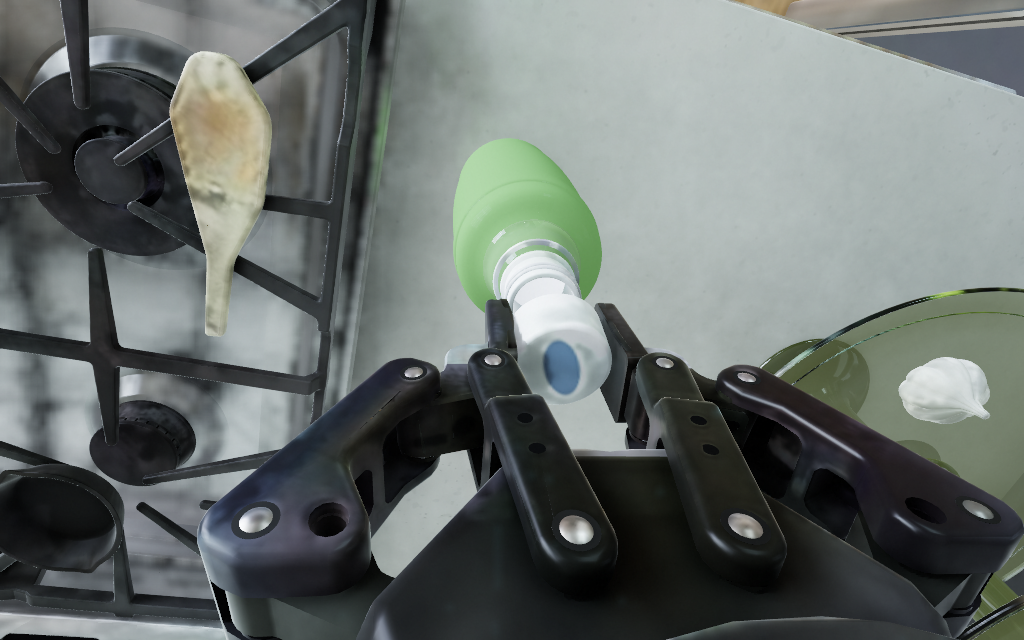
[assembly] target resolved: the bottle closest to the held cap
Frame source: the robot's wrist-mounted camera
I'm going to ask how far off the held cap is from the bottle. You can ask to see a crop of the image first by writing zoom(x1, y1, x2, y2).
zoom(460, 240, 630, 410)
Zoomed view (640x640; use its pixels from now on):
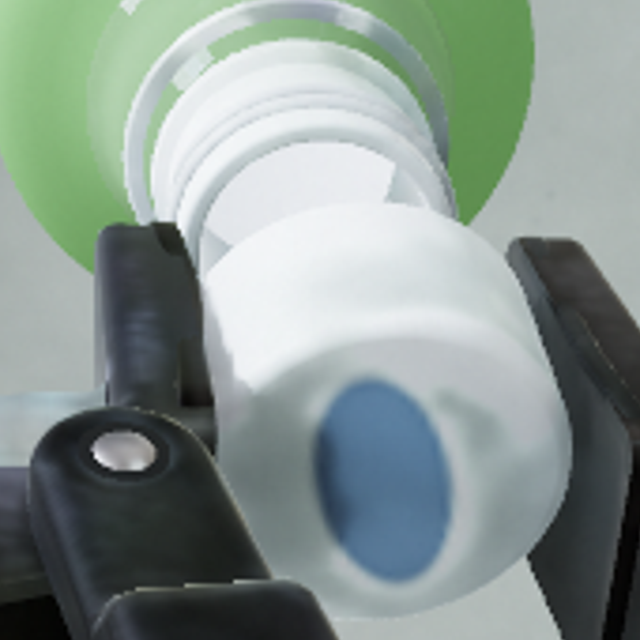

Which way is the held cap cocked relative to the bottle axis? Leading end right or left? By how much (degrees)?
right, 2°

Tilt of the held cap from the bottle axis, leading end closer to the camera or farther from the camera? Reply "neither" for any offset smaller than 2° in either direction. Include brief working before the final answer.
If it were straight, the held cap would be seen about 29° from end-on
It's seen about 36° from end-on
Its back end leans 36 - 29 = 7° farther from the camera, so its leading end points closer to the camera
Answer: closer
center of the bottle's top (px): [318, 254]
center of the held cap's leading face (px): [352, 356]
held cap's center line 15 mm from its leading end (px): [380, 468]
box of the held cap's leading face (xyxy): [173, 201, 530, 497]
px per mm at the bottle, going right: 10.8
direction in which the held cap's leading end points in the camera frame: [-0.08, -0.55, 0.83]
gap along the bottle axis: 20.9 mm
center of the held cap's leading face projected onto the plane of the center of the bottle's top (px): [317, 252]
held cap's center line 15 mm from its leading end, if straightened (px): [381, 446]
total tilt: 8°
